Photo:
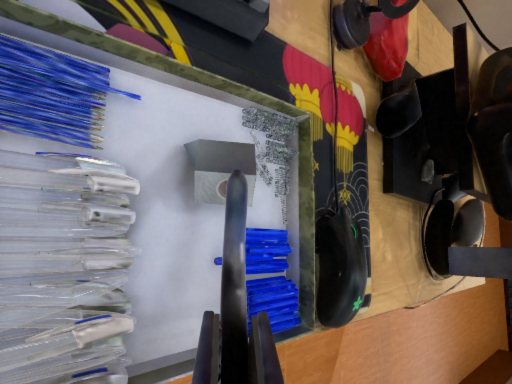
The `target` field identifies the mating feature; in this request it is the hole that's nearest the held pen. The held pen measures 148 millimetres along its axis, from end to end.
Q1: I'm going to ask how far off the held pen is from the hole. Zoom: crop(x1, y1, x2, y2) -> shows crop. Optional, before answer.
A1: crop(170, 110, 310, 250)
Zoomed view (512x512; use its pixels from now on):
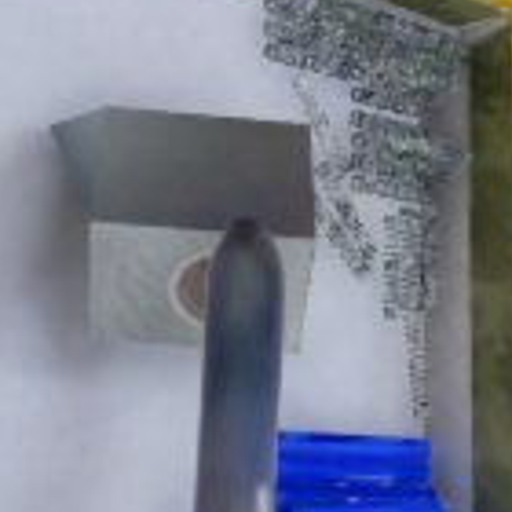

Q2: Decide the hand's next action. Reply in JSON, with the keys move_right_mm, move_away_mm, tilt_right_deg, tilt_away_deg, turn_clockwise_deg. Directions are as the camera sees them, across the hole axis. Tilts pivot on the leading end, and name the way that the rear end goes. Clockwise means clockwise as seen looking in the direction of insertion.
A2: {"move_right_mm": -4.6, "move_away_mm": 21.3, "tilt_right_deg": 0, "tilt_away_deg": -9, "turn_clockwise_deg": 0}
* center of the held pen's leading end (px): x=245, y=228
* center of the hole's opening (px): x=217, y=290
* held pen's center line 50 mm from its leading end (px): x=239, y=474
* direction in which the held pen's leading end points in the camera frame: [-0.02, -0.74, 0.67]
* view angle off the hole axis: 38.8 degrees
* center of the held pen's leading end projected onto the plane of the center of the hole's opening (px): x=246, y=197
